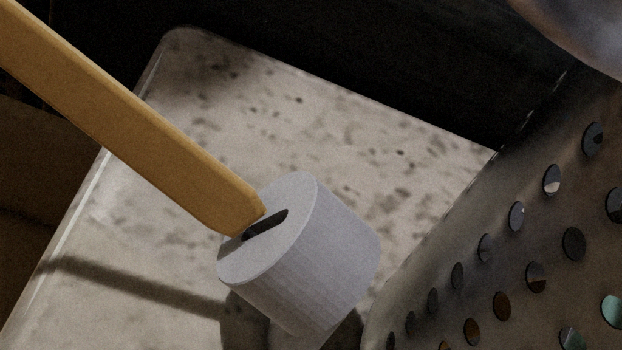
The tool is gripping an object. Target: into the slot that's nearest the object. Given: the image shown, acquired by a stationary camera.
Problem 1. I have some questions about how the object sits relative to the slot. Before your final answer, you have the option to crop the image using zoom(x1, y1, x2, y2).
zoom(70, 40, 310, 280)
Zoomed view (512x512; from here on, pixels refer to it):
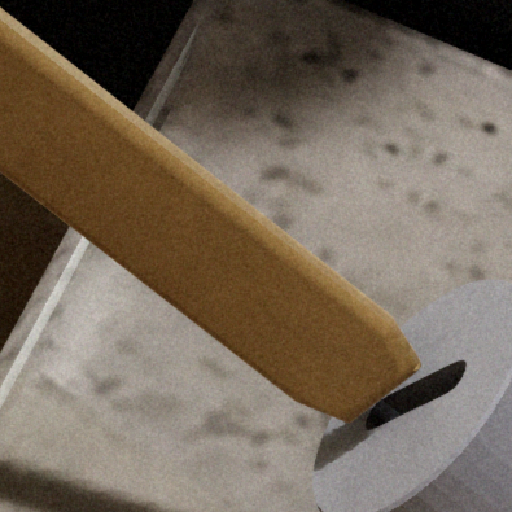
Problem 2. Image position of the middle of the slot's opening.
(414, 395)
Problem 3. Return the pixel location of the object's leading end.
(385, 393)
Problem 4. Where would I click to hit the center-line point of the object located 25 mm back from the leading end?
(249, 281)
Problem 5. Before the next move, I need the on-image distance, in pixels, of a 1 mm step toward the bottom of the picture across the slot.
7.4
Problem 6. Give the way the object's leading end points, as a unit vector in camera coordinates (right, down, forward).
[0.68, 0.61, 0.42]
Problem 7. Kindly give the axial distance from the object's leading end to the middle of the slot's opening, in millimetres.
2.9
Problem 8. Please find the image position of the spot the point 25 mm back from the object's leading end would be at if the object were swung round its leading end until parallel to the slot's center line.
(250, 281)
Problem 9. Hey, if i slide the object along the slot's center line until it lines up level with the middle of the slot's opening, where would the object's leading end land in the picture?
(401, 405)
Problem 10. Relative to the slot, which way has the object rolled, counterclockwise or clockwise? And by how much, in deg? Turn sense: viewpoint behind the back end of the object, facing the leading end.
16° counterclockwise
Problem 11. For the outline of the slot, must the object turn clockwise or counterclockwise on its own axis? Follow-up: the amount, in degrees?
16° clockwise
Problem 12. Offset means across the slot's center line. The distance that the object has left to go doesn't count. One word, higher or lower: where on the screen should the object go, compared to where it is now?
higher
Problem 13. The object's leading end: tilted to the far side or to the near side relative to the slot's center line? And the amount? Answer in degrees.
0°
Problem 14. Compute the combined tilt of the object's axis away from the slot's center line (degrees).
0
